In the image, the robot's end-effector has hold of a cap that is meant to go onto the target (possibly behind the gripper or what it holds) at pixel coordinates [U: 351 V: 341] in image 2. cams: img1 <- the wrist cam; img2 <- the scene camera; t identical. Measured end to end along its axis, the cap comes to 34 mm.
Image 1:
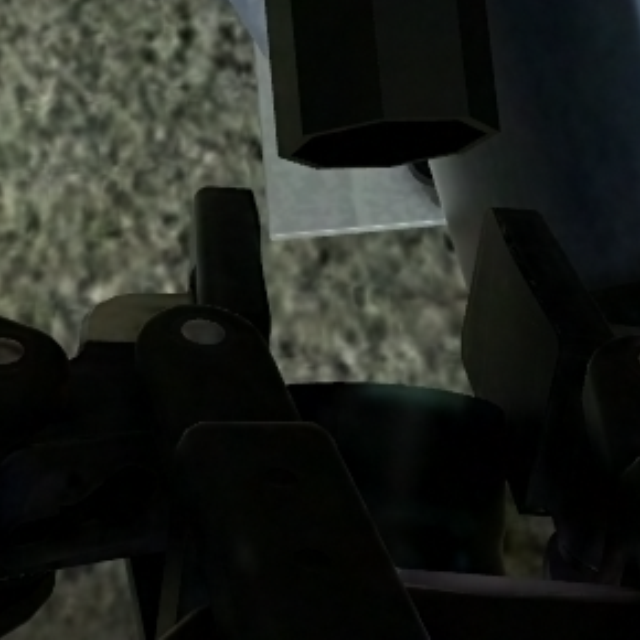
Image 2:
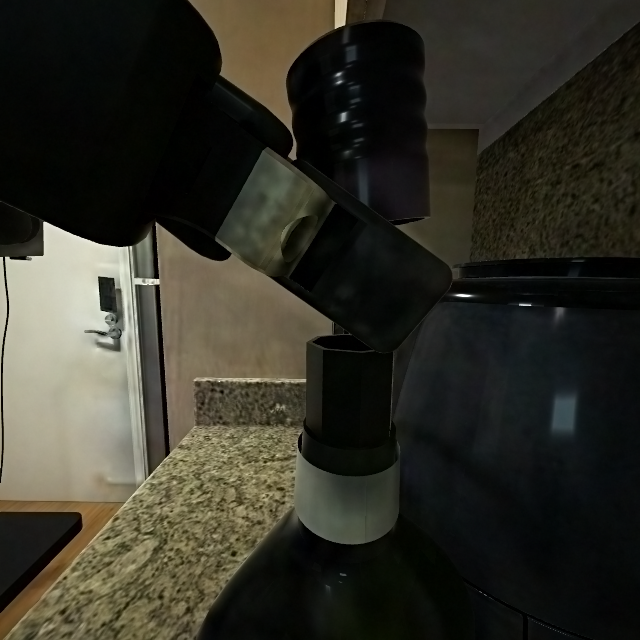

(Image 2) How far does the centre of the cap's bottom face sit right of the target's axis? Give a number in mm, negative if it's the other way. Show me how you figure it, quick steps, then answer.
Leading end at (366, 228), target at (351, 341)
Gap along the axis ≈ 30.9 mm
Pushed straight on, it lands at (362, 345)
Its miss has a component of 11.0 px right
Scale that way ≈ 3.6 px/mm
Offset = 11.0 / 3.6 = 3.1 mm
=> 3.1
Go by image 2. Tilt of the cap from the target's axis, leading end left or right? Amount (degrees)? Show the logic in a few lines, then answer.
Leading end at (366, 228)
30 mm back along its center line: (353, 92)
If it were straight, that would be at (370, 100)
The difference has a component of 17.5 px left
At about 4.28 px/mm, that's 17.5 / 4.28 = 4.1 mm
Its tail end leans asin(4.1 / 30) = 8° that way, so its leading end points right
=> Right, 8 degrees
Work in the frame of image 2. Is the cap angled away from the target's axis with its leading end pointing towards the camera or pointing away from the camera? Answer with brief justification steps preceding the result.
If it were straight, the cap would be seen about 101° from end-on
It's seen about 93° from end-on
Its tail end leans 101 - 93 = 8° towards the camera, so its leading end points away from the camera
=> Away
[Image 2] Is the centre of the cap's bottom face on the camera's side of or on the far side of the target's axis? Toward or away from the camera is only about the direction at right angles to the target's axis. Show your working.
Image 2: leading end at (366, 228), target at (351, 341)
Image 1: leading end at (367, 410), target at (386, 144)
Let g be the gap along the axis, d the offset away from image 2's camera, and s the offset to the right in image 2
s ≈ 3.0 mm
In image 2 it looks 29.3 mm out along the axis: 0.98 g + 0.2 d = 29.3
In image 1 it looks -5.2 mm across the axis (right is positive): 0.98 d - 0.22 s = -5.2
Solving: g = 30.8 mm, d = -4.6 mm
=> Camera's side
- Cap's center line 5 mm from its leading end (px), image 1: (366, 453)
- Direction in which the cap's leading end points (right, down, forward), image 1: [0.08, -0.95, 0.30]
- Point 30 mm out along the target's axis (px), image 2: (354, 234)
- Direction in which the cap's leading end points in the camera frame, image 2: [0.14, 0.96, 0.24]
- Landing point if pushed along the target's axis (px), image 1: (343, 153)
